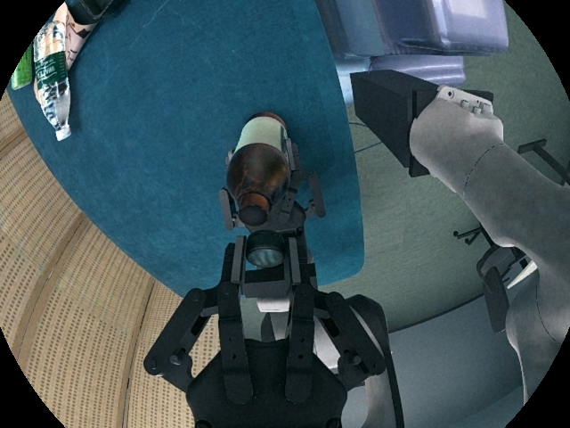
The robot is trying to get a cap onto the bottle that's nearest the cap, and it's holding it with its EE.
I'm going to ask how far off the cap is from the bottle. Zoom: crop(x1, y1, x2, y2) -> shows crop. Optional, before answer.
crop(220, 180, 320, 280)
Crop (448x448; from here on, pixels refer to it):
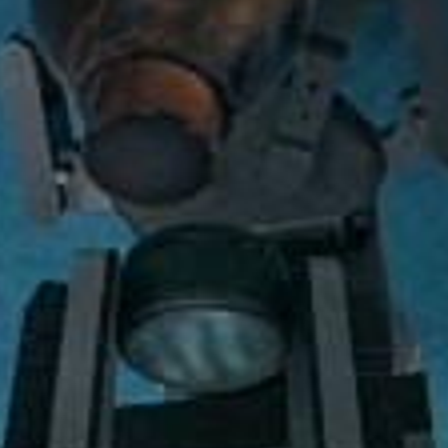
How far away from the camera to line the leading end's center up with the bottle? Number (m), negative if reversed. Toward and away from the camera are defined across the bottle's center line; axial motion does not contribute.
-0.003
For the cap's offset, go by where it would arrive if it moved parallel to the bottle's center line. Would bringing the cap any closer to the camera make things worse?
No
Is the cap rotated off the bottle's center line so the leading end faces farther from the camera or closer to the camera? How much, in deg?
Closer, 2 degrees
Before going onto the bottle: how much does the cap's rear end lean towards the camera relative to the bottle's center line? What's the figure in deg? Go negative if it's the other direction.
-2
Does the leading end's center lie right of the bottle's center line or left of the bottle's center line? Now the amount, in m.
Right, 0.012 m
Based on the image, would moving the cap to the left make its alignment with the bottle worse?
No
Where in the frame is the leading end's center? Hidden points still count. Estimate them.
(204, 275)
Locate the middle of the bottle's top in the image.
(147, 160)
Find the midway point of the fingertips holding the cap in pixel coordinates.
(205, 318)
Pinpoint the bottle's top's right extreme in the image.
(216, 166)
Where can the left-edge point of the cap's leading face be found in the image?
(120, 269)
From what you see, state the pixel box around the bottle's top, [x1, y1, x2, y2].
[80, 109, 215, 207]
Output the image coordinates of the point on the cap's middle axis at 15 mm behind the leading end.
(203, 349)
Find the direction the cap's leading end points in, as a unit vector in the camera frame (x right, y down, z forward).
[-0.04, -0.71, 0.70]
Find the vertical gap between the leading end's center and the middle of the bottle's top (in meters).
0.024 m
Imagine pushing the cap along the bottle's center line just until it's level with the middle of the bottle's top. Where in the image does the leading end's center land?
(209, 177)
